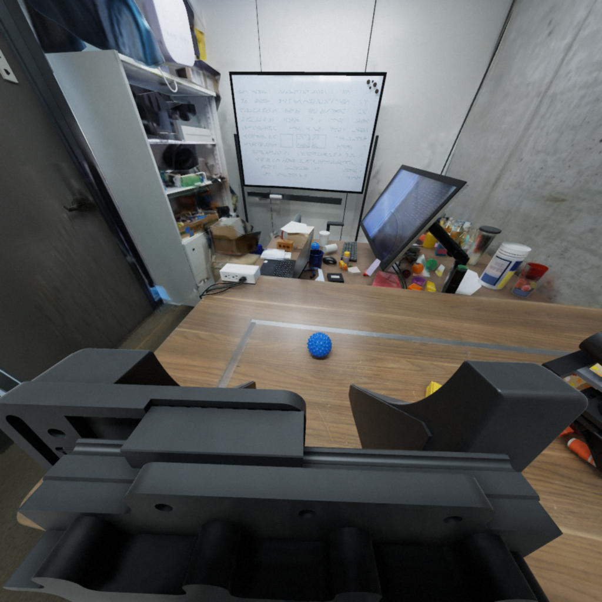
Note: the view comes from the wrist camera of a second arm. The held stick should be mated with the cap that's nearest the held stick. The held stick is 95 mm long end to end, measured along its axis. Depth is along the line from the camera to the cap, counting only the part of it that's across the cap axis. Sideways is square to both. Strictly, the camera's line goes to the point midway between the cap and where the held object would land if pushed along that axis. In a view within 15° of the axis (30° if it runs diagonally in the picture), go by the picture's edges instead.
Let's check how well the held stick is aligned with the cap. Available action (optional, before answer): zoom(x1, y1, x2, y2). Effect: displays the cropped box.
zoom(502, 390, 602, 490)
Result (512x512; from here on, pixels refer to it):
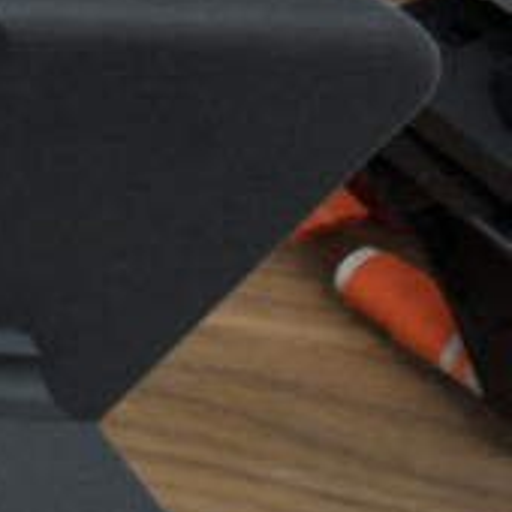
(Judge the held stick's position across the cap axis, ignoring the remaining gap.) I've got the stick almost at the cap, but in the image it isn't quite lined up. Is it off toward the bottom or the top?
bottom
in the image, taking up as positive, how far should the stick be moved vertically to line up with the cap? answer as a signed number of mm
+4.5 mm
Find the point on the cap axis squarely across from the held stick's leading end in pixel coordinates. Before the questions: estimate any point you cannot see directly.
(368, 264)
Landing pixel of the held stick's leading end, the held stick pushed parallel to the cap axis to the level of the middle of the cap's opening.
(314, 231)
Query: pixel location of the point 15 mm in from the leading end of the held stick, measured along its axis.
(415, 307)
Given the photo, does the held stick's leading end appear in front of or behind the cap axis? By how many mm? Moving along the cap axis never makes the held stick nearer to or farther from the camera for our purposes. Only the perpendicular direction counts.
Unclear from this view: probably between 11.0 mm in front and 19.0 mm behind. I'd look again from closer, or from another side.
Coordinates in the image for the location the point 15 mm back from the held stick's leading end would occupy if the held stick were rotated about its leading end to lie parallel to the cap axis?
(403, 317)
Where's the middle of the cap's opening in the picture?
(329, 226)
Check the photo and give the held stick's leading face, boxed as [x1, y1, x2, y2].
[331, 246, 376, 291]
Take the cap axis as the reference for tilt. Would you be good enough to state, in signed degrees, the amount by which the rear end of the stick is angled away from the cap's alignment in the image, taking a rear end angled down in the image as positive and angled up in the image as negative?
-19°
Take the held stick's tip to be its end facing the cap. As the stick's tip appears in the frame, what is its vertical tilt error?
Tip tilted down
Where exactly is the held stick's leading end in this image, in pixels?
(353, 268)
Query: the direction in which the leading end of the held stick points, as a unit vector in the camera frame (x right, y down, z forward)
[-0.20, -0.26, 0.94]
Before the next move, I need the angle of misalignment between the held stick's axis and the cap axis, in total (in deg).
23
